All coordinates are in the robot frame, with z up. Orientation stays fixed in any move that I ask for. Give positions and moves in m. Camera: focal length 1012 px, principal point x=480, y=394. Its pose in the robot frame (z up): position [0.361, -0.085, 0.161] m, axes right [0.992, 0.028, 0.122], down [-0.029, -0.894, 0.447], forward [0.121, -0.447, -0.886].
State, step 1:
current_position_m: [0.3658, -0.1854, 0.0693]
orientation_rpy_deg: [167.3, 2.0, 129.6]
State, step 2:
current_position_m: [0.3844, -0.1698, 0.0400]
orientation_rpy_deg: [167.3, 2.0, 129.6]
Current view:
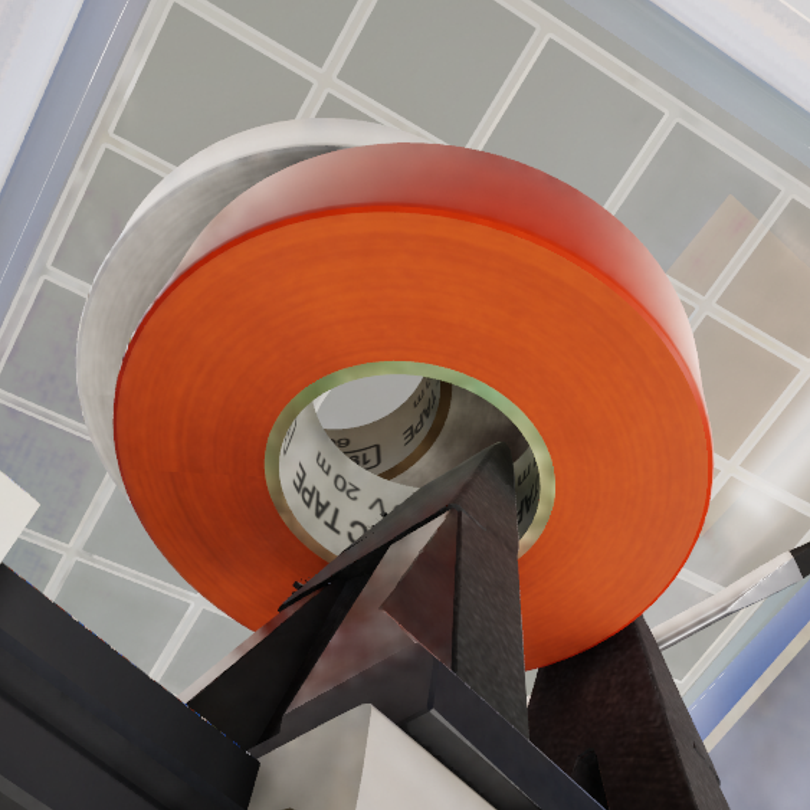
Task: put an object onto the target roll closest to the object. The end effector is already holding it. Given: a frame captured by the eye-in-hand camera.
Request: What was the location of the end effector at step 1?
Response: [0.3658, -0.1854, 0.0693]
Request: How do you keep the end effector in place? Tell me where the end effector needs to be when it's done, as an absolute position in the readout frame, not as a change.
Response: [0.3844, -0.1698, 0.0400]
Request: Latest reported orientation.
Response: [167.3, 2.0, 129.6]
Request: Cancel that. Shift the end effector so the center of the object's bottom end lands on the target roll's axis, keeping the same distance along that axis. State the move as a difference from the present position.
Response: [-0.0131, -0.0041, 0.0000]
